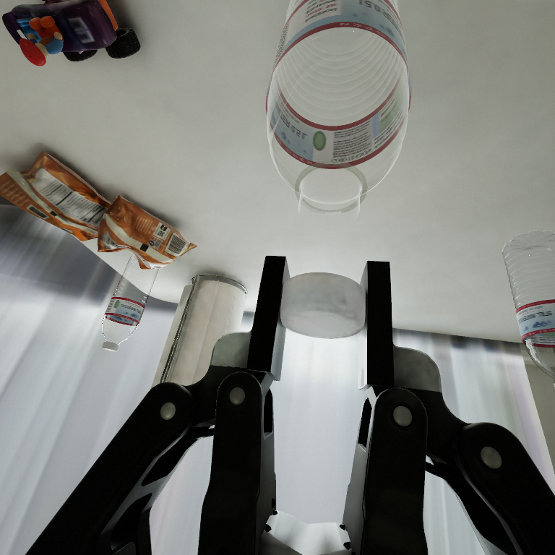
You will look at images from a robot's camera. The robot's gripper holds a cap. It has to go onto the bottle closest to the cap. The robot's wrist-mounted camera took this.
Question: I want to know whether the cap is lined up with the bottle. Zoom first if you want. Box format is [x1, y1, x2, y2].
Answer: [240, 140, 440, 340]
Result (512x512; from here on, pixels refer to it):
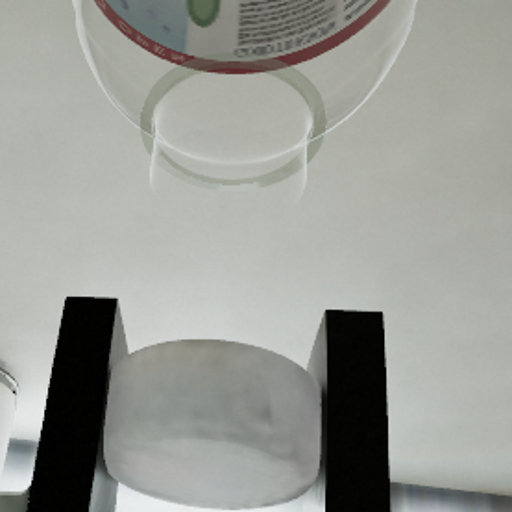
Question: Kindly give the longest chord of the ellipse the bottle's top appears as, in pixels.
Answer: 157 px
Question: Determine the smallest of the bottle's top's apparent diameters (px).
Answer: 103 px
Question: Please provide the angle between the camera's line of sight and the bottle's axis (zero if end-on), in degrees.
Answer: 50 degrees
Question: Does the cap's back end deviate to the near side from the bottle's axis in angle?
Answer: yes
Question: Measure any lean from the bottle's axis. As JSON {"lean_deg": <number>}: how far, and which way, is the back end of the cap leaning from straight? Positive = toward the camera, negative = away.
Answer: {"lean_deg": 3}
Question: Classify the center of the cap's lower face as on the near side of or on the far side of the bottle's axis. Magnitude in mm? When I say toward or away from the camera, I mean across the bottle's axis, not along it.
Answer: far side, 5.7 mm
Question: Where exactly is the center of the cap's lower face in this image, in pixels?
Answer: (211, 393)
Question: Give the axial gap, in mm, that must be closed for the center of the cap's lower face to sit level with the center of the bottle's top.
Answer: 31.0 mm
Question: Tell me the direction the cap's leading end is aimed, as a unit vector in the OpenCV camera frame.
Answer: [0.15, -0.86, 0.50]
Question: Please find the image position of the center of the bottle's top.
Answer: (225, 183)
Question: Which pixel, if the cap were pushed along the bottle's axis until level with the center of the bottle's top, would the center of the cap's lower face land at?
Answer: (227, 208)
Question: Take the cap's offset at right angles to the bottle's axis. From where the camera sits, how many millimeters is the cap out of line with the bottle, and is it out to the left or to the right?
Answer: 0.6 mm, to the right
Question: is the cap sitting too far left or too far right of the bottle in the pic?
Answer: too far right
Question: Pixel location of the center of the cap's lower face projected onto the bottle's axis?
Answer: (208, 375)
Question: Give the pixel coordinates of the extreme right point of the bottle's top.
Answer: (305, 187)
